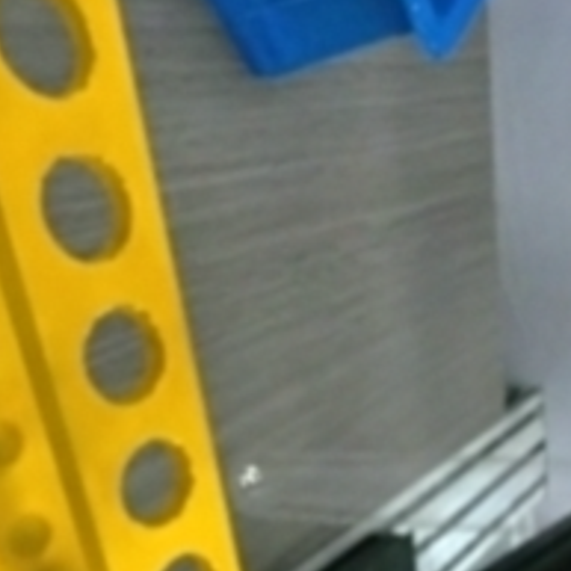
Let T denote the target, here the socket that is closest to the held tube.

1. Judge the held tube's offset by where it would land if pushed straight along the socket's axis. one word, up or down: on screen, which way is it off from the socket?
up

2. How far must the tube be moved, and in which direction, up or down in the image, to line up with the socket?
4.1 mm down

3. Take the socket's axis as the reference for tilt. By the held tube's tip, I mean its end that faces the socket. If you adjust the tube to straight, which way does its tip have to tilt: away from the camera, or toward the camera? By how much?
Away from the camera, 8 degrees

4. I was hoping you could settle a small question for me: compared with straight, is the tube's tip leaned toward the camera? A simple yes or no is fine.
Yes

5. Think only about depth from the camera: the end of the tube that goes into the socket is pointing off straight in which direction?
Toward the camera

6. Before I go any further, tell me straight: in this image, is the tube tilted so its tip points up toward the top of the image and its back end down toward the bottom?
No

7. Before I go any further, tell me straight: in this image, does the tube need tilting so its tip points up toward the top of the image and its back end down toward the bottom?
Yes
